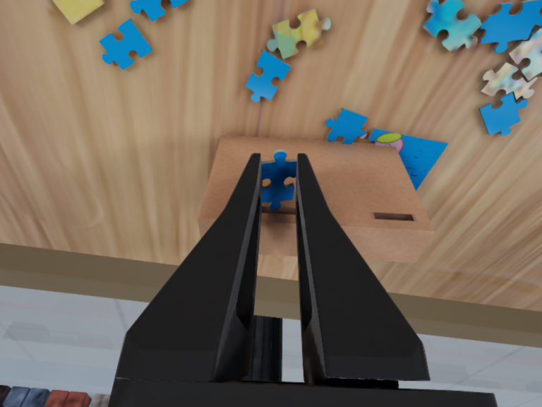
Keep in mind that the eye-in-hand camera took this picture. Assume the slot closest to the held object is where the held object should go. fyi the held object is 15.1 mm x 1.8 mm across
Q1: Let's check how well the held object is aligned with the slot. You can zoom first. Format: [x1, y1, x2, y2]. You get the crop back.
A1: [220, 120, 330, 230]
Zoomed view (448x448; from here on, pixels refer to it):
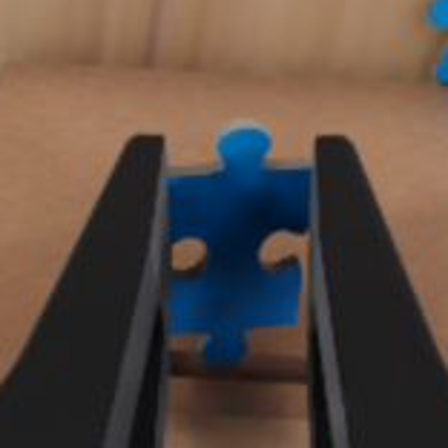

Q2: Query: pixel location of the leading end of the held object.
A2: [221, 359]

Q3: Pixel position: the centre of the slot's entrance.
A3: [245, 367]

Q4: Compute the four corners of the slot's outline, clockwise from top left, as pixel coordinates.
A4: [167, 350], [324, 358], [325, 384], [165, 376]

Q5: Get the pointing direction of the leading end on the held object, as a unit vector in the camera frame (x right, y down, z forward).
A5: [-0.06, 0.74, 0.67]

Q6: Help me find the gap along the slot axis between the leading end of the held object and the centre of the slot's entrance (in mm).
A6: 1.1

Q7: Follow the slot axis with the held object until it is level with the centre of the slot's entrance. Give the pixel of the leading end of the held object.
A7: [221, 366]

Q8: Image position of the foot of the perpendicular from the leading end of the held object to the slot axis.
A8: [246, 360]

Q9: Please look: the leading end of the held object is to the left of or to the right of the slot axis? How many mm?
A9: 2.7 mm left

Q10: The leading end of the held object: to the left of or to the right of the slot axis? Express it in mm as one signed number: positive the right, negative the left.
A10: -2.7

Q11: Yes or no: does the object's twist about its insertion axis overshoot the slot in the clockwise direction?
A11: No

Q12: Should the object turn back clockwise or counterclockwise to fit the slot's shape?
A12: clockwise

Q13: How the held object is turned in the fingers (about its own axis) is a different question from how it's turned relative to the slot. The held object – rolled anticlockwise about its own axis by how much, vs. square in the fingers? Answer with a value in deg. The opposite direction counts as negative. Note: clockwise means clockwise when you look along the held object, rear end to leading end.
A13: +13.9

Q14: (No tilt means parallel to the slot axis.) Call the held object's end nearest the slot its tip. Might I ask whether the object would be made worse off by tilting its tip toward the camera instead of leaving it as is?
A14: Yes

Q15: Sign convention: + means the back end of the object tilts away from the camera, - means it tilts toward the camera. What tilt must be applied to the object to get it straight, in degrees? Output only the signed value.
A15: -1.8
